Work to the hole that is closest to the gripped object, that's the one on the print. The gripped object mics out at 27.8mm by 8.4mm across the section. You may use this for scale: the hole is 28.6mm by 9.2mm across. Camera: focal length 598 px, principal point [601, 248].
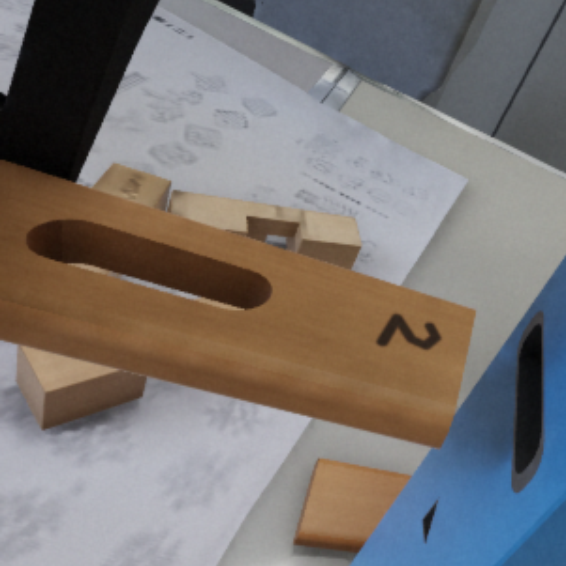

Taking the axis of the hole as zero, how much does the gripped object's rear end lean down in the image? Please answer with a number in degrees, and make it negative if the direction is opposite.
1
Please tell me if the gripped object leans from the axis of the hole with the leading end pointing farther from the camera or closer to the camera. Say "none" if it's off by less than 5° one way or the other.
Closer
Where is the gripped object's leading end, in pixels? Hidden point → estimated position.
[459, 373]
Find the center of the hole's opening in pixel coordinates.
[528, 392]
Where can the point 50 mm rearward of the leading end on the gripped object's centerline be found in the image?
[124, 277]
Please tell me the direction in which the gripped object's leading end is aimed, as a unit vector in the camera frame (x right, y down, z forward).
[0.91, 0.33, 0.26]
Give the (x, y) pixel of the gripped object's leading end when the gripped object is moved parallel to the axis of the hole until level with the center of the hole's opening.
[523, 393]
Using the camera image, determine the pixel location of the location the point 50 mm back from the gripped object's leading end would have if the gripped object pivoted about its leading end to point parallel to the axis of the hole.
[113, 265]
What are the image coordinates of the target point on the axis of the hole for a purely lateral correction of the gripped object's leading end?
[463, 371]
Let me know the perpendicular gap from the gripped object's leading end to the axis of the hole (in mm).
2.4 mm
